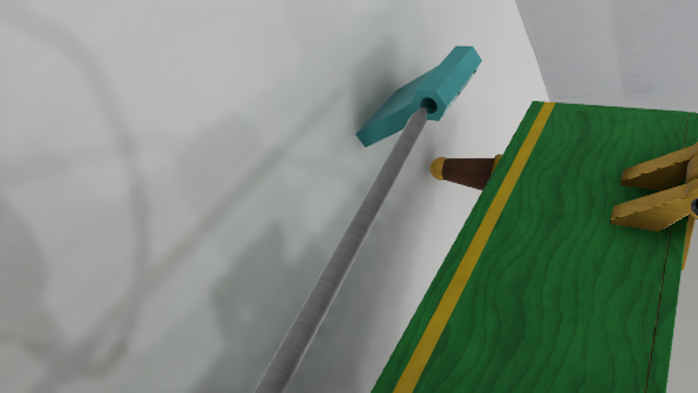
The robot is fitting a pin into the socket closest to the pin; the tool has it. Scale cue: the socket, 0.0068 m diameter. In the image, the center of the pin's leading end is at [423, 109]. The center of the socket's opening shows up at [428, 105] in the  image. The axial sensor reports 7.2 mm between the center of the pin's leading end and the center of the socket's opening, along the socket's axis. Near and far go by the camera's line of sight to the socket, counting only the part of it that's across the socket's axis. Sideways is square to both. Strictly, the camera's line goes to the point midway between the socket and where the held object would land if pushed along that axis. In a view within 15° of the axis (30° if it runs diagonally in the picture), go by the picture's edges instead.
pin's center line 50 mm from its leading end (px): [376, 197]
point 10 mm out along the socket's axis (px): [417, 118]
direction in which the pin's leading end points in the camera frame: [0.38, -0.63, 0.68]
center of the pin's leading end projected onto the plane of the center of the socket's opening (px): [431, 100]
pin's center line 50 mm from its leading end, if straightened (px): [359, 189]

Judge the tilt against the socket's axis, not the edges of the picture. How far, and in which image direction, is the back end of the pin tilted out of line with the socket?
6.2° to the right

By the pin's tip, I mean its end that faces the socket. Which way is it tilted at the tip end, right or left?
left

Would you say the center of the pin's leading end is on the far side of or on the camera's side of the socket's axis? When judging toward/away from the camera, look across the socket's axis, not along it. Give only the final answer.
camera's side
